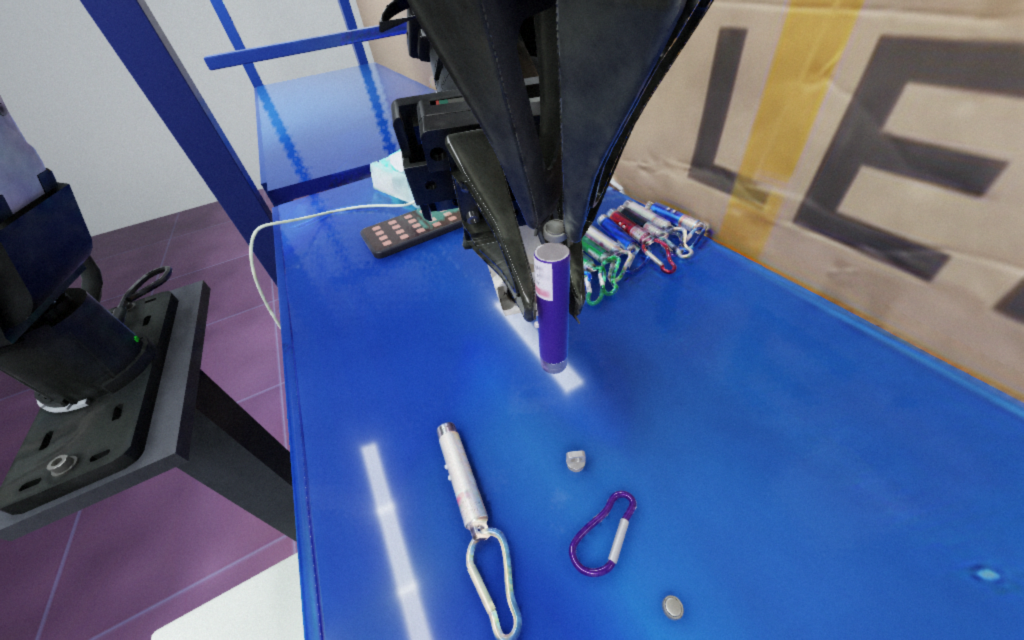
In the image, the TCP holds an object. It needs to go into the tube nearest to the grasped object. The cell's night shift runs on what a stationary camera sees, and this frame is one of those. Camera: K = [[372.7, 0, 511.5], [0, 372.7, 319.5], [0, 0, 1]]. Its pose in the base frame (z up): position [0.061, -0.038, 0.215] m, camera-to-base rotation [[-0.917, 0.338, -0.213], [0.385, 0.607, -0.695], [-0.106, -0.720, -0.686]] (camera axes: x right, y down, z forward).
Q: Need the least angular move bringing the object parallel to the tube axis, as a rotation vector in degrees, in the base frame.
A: [13, -5, 0]
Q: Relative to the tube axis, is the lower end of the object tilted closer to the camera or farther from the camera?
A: farther
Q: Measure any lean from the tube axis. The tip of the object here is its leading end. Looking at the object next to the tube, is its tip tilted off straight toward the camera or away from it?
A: Its tip is tilted off away from the camera.
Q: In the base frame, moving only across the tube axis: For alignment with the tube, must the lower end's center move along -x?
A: no
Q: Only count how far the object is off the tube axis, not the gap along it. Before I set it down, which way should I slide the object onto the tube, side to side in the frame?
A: Left
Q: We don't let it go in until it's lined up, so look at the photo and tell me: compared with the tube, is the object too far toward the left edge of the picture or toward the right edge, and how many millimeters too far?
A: Toward the right edge, 1.6 mm
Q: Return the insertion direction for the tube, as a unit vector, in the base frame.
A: [0.00, 0.00, -1.00]
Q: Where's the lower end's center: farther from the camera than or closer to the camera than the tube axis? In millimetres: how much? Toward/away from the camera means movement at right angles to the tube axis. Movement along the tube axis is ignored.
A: farther, 0.9 mm
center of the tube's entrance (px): (551, 252)
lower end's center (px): (555, 234)
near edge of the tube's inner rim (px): (552, 260)
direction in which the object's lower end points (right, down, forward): [0.09, 0.54, 0.84]
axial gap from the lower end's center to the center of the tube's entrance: 6.5 mm
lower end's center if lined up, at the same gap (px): (551, 235)
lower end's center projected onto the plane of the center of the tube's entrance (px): (556, 250)
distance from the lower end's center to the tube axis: 1.8 mm
